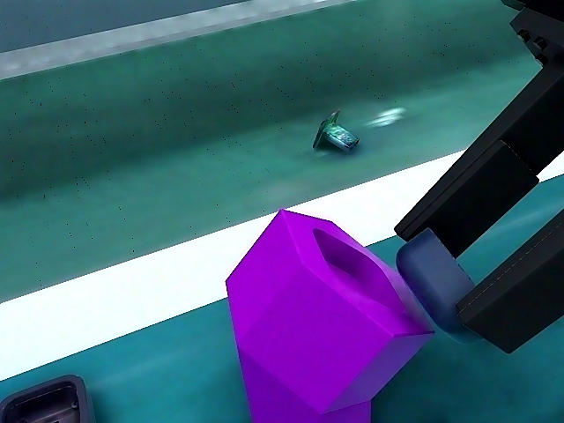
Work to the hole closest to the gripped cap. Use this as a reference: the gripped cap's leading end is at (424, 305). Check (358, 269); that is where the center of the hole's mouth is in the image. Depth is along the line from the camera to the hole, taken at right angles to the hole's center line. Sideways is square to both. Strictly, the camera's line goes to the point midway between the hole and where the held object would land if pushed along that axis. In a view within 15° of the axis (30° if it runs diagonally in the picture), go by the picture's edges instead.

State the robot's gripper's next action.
Swing the gripped cap's tail end 12 deg left and 11 deg toward the camera, pivoting on its leading end. Roll it 26 deg clockwise, as seen from its tail end. Move the gripped cap 22.0 mm left and 1.0 mm away from the camera. Then push it straight in.

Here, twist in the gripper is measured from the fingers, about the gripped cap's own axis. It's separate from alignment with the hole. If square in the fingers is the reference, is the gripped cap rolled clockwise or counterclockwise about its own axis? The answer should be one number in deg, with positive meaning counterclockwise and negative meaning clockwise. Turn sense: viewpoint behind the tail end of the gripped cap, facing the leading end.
+21

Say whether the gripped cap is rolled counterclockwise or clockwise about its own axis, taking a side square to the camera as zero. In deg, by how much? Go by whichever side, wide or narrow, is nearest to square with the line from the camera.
Clockwise, 17 deg
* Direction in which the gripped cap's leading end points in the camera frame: [-0.78, 0.60, 0.16]
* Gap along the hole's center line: 5.7 mm
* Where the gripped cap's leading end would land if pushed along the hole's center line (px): (411, 318)
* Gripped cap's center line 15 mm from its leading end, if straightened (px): (457, 269)
